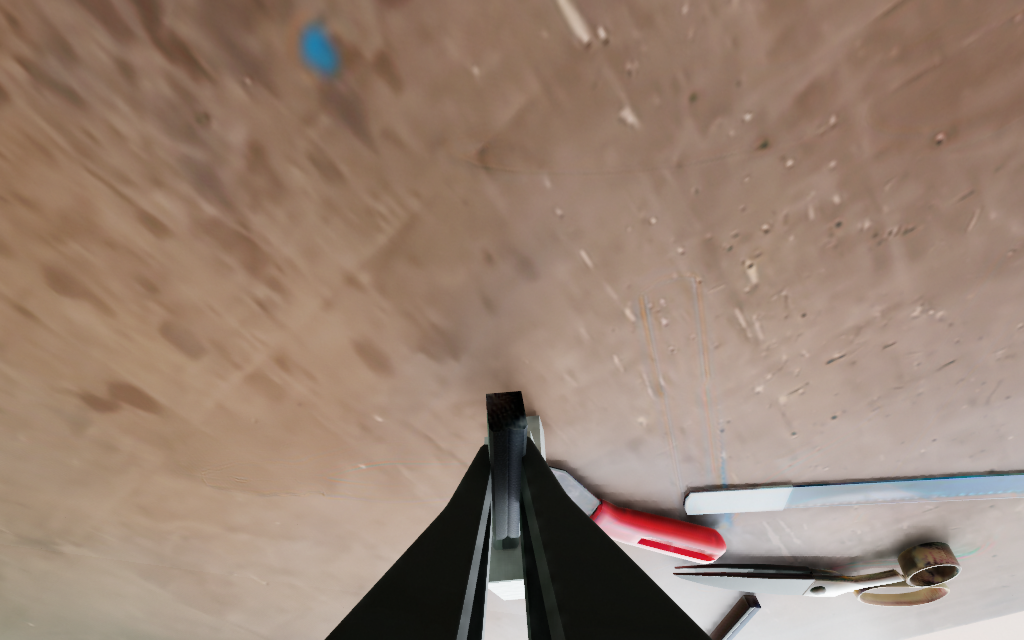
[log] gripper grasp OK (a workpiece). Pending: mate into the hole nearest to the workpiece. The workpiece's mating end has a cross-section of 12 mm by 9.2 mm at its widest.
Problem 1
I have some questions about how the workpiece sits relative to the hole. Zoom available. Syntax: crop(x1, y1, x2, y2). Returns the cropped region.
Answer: crop(420, 440, 570, 590)
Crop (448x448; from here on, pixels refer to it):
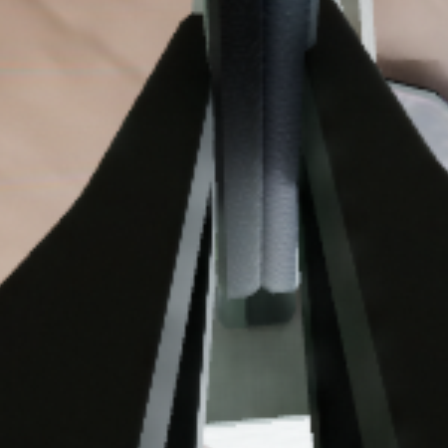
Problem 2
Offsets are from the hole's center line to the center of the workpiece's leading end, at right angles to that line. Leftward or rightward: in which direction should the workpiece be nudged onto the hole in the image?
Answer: Leftward
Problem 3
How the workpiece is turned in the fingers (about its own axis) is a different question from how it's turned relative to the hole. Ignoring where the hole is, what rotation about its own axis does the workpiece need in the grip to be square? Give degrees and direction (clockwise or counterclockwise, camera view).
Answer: 6.1° clockwise
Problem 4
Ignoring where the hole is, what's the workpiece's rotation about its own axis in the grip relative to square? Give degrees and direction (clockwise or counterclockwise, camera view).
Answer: 6.1° counterclockwise
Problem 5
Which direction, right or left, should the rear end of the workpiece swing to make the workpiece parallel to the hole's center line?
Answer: left
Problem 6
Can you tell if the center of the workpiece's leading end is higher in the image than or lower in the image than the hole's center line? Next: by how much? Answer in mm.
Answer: lower, 2.5 mm
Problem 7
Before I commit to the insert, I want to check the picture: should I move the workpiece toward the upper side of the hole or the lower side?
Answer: Move it toward the upper side in the picture.
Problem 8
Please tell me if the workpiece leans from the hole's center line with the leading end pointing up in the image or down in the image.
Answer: down
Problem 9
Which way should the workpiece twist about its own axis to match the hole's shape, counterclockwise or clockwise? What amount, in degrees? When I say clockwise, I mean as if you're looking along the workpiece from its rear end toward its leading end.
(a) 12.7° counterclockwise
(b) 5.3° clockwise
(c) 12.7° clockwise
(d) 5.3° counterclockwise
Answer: b
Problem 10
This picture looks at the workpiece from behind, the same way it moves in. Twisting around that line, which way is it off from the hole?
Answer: Counterclockwise.
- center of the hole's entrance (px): x=255, y=269
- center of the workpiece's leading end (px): x=255, y=239
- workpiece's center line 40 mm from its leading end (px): x=257, y=41
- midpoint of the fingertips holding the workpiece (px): x=256, y=47
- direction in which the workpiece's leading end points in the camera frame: [-0.02, 0.79, 0.62]
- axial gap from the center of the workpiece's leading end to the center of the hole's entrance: 20.5 mm
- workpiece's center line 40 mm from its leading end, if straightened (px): x=163, y=100
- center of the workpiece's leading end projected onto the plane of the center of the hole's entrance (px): x=288, y=288
